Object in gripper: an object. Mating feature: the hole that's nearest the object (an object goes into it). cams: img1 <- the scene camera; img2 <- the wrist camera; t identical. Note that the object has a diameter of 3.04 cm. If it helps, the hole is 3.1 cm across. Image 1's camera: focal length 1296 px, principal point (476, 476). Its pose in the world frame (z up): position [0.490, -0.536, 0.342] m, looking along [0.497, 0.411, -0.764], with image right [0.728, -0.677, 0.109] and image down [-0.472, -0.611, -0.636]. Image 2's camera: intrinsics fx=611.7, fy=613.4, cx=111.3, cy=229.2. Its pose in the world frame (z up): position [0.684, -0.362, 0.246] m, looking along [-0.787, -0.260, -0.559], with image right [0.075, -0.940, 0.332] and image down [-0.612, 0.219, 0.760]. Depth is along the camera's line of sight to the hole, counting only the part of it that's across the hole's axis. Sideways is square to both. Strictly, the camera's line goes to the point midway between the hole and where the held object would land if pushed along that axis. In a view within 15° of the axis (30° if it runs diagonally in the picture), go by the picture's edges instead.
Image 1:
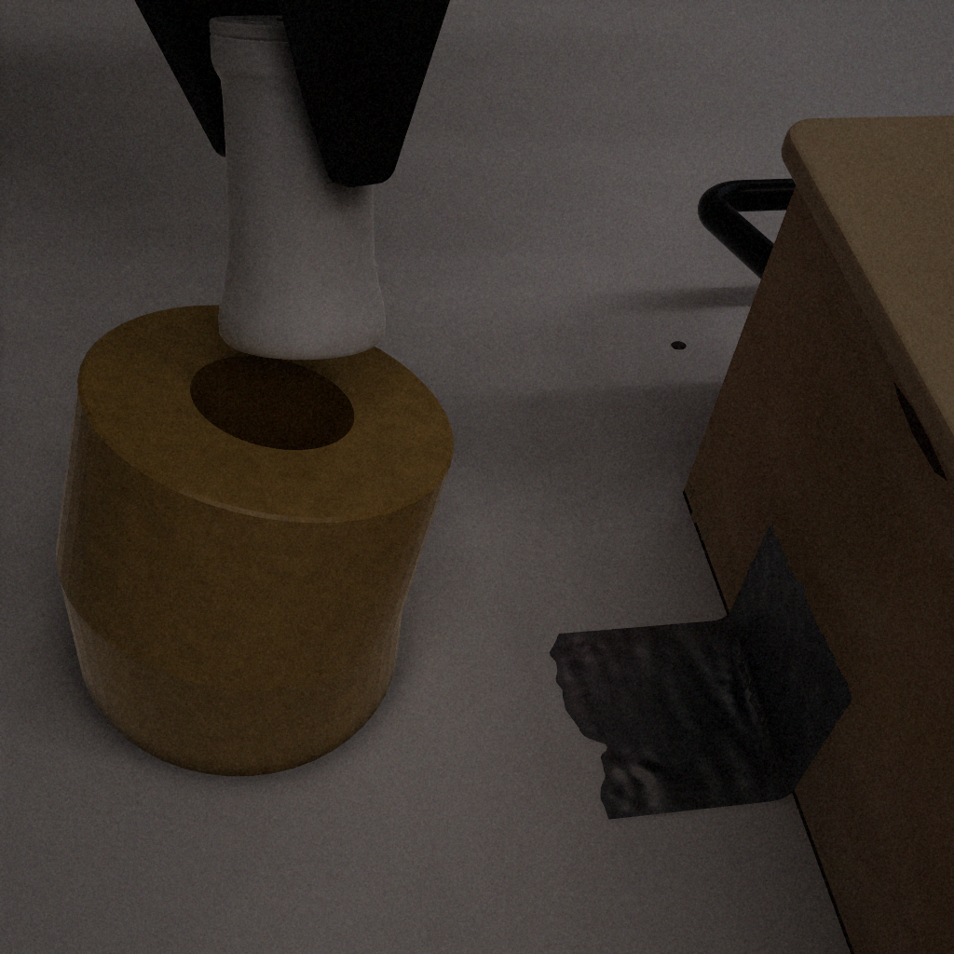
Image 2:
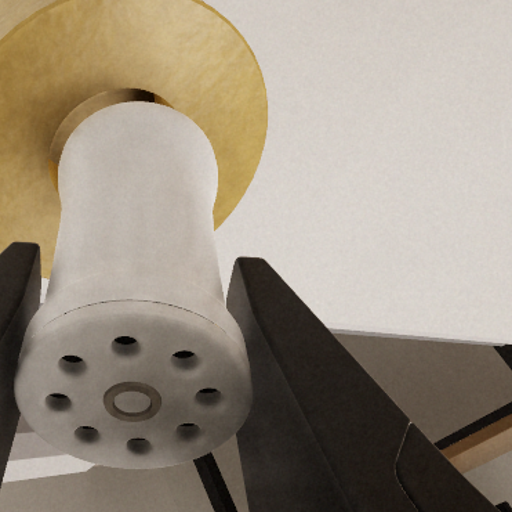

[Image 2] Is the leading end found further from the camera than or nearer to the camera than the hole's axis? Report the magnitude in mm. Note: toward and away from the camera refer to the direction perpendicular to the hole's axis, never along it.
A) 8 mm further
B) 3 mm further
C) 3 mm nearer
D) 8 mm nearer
C
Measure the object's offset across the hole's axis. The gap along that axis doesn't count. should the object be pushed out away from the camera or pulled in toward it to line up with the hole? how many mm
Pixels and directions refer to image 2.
pushed out away from the camera, 3 mm
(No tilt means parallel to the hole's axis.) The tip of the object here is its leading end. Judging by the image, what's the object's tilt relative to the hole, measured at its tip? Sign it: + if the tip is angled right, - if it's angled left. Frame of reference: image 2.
16.4°
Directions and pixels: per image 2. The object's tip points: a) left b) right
b
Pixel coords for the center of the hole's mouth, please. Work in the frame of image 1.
(273, 400)
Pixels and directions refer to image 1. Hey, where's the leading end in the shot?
(302, 338)
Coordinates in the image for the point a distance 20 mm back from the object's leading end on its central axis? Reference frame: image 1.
(301, 230)
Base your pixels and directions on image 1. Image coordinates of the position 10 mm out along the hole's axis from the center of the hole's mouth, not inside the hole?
(283, 356)
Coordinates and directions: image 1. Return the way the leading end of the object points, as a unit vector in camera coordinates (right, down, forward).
[-0.04, 0.92, 0.38]
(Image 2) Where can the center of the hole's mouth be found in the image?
(119, 156)
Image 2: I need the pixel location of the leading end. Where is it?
(137, 170)
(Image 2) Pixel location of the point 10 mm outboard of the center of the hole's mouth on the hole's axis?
(132, 179)
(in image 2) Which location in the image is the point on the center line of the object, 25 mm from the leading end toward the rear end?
(135, 249)
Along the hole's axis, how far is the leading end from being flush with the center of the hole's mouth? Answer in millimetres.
13 mm
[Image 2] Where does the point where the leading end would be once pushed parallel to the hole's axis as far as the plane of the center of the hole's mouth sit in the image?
(119, 141)
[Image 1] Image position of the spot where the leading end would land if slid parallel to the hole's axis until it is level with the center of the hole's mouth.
(289, 396)
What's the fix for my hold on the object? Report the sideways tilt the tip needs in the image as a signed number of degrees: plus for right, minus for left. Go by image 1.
-13.4°
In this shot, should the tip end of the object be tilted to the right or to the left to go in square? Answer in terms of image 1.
It should be tilted to the left.
